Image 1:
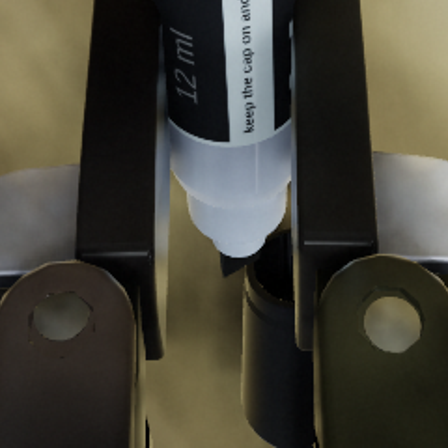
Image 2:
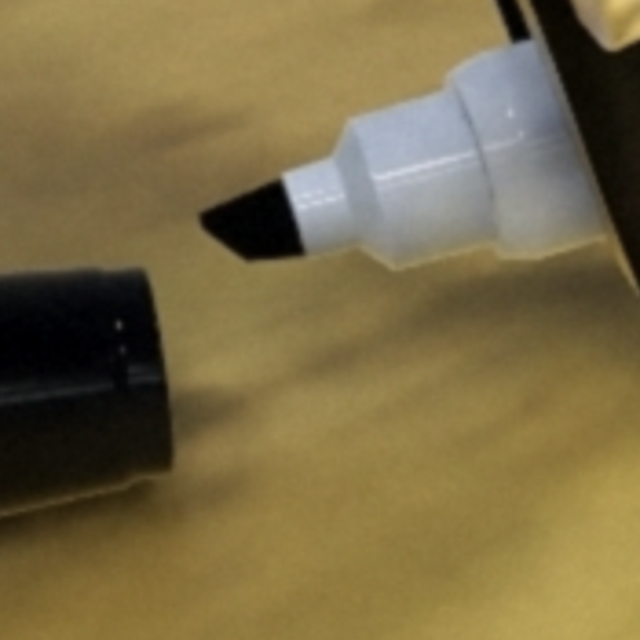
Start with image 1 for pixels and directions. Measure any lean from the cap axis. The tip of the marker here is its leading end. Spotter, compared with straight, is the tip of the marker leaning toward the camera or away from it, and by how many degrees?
Away from the camera, 11°
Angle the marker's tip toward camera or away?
toward
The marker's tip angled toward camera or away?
away
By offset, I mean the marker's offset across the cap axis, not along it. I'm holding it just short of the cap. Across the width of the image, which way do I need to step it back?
To the right.
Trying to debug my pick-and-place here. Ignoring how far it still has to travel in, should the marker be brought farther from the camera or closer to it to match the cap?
Farther
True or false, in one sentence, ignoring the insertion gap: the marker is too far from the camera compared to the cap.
False, it is not too far from the camera.
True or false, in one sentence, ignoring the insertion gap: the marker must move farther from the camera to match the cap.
True, it must move farther from the camera.
